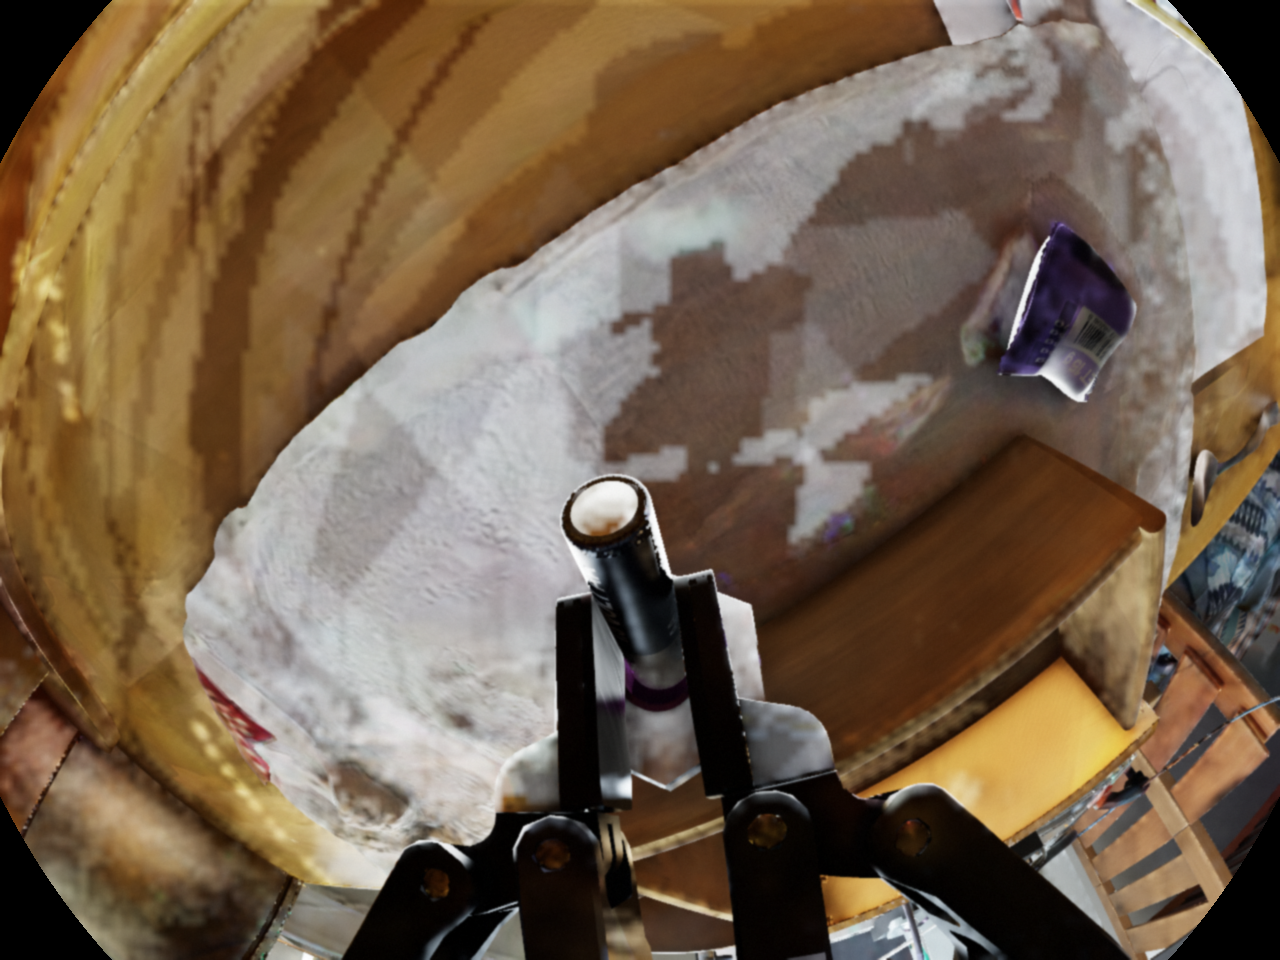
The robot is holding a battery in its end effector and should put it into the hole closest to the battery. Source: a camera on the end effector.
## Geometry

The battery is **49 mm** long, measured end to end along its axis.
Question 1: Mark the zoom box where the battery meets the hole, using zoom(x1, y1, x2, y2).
zoom(560, 530, 850, 820)
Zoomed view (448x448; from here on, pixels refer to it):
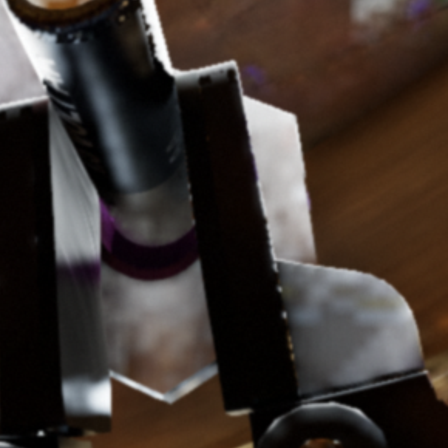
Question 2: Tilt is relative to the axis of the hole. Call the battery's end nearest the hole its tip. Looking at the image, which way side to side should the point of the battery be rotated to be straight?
Left
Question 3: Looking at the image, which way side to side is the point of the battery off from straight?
Right
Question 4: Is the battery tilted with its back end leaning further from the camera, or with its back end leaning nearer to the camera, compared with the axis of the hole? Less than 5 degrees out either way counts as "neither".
Further
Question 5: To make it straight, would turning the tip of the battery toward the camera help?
No
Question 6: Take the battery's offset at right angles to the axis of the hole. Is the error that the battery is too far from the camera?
Yes
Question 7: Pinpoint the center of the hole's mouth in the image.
(149, 214)
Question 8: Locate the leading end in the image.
(158, 204)
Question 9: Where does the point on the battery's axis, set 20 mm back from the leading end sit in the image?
(135, 134)
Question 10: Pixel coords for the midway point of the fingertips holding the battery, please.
(130, 119)
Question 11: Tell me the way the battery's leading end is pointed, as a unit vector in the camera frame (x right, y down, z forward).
[0.17, 0.72, 0.68]
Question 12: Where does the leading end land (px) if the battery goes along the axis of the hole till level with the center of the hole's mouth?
(158, 207)
